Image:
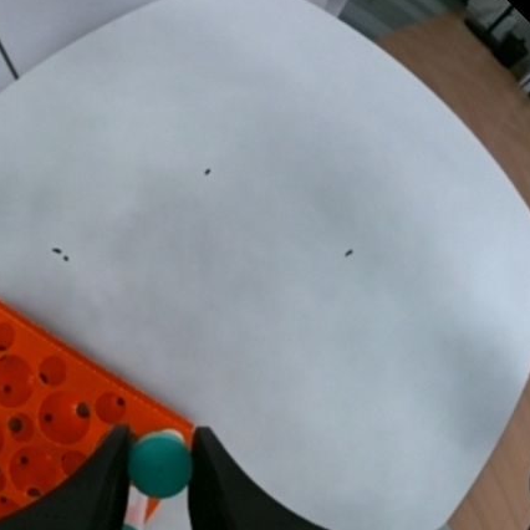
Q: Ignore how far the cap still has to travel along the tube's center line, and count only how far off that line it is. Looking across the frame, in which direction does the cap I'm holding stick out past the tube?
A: To the left.
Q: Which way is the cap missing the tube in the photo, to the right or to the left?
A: It's missing it to the left.
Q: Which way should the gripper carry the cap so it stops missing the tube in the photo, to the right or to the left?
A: It should carry it to the right.
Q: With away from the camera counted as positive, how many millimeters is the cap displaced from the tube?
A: -6.4 mm
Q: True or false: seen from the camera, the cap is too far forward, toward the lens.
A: True
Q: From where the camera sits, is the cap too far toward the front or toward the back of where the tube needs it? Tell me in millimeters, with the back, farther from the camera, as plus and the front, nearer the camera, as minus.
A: -6.4 mm
